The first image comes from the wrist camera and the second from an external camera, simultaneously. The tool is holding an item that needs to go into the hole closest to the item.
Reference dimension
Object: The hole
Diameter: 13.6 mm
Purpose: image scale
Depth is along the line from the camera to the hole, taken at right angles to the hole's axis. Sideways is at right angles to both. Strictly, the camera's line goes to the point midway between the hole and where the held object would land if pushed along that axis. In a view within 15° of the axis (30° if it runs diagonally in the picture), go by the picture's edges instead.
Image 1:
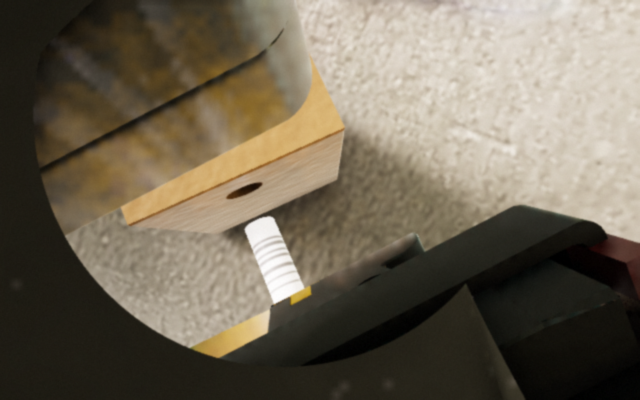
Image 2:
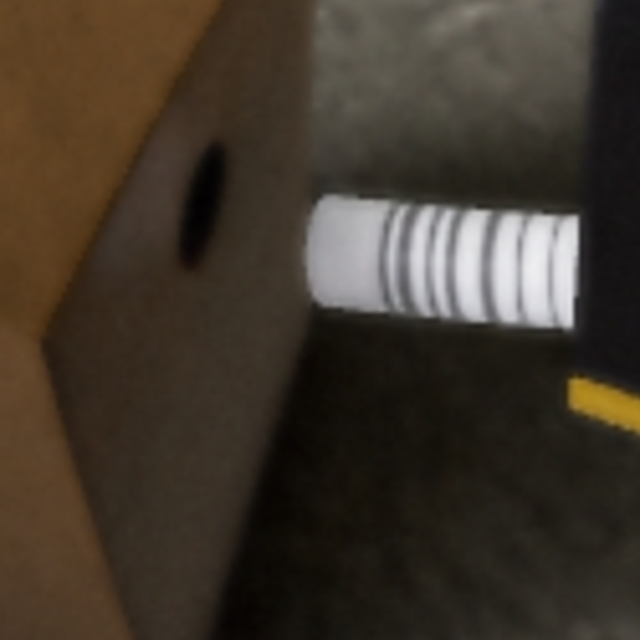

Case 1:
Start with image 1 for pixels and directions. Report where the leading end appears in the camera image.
(259, 224)
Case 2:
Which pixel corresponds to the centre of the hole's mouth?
(244, 190)
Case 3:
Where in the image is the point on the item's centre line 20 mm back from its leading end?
(281, 276)
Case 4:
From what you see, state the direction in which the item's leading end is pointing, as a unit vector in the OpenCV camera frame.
[-0.42, -0.84, 0.35]
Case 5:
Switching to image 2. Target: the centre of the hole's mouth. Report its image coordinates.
(202, 206)
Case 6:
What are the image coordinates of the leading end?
(325, 250)
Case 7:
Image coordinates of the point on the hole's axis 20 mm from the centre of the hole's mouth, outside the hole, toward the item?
(393, 264)
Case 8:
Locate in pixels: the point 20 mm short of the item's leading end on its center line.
(521, 268)
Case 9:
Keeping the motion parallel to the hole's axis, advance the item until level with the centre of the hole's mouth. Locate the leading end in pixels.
(203, 211)
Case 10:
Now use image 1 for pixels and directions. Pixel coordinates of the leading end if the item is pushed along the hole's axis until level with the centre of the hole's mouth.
(245, 191)
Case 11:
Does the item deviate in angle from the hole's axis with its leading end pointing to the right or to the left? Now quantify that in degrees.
right, 1 deg
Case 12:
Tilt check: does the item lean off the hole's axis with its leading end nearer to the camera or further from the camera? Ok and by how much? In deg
further, 14 deg
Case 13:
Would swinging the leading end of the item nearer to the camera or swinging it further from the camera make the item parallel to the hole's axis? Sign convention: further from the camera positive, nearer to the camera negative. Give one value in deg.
-14
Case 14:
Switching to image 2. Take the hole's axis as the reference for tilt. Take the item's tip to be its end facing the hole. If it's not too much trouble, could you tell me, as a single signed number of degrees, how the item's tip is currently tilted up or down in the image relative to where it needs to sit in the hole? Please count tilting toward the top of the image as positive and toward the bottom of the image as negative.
-10°
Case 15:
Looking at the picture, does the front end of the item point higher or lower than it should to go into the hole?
lower
